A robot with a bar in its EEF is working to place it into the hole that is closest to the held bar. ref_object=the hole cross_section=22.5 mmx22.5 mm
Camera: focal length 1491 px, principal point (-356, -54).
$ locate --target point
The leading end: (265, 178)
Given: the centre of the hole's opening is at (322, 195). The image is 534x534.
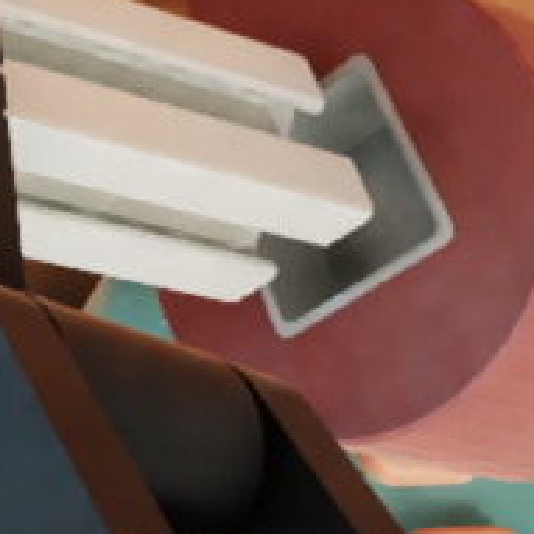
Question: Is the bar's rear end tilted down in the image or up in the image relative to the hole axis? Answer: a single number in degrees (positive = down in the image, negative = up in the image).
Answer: 1.0

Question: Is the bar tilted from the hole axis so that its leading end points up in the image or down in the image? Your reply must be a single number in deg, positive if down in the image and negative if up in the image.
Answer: -1.0

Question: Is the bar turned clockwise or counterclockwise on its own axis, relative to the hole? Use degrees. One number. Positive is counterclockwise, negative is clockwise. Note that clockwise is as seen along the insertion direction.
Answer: -1.1

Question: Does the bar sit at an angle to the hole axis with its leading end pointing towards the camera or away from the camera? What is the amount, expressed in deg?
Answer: 0.5° away

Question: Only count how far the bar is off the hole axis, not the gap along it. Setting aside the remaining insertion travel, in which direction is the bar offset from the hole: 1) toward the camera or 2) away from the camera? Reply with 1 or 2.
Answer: 1
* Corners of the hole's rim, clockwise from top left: (221, 165), (359, 64), (442, 231), (285, 326)
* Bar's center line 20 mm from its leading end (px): (133, 142)

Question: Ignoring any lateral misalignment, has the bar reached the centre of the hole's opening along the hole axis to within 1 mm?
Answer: No
